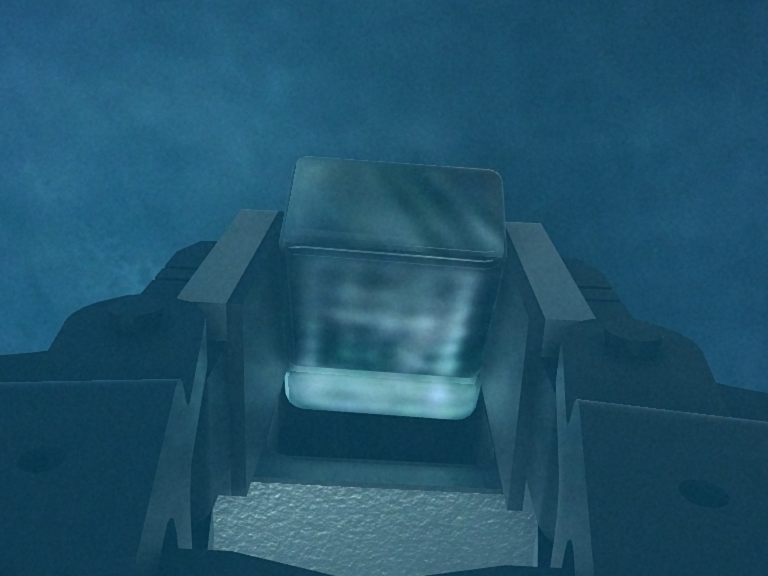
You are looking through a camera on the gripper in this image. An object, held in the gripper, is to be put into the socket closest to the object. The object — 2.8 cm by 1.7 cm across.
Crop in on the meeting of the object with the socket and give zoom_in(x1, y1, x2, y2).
zoom_in(180, 100, 640, 560)
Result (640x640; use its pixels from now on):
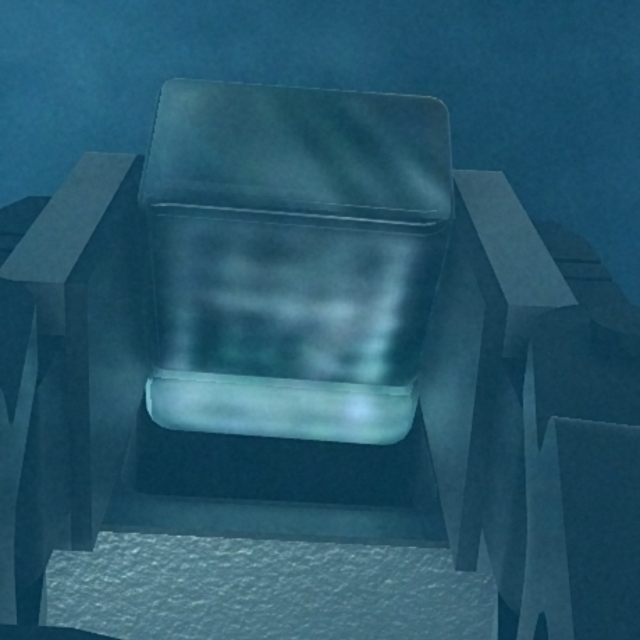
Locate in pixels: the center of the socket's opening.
(279, 447)
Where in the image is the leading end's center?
(281, 381)
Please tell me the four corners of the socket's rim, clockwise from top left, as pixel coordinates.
(140, 393), (418, 408), (442, 509), (116, 492)
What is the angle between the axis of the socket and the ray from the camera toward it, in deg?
60.4
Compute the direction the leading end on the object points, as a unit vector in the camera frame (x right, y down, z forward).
[-0.05, 0.65, 0.76]
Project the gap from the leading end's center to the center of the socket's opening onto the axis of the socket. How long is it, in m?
0.006 m
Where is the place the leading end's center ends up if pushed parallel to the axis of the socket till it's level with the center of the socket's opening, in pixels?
(278, 427)
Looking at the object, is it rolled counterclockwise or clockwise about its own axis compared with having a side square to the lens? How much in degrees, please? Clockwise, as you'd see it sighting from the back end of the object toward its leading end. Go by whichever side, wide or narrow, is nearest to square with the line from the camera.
0.8 degrees counterclockwise
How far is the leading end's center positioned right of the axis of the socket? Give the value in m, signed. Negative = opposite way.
0.000
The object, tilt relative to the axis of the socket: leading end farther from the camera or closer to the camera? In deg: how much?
28.6 degrees farther
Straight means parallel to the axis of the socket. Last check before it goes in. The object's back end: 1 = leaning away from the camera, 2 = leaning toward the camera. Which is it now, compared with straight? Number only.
2
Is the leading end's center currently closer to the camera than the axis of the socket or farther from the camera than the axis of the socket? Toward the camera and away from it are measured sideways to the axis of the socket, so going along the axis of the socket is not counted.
farther
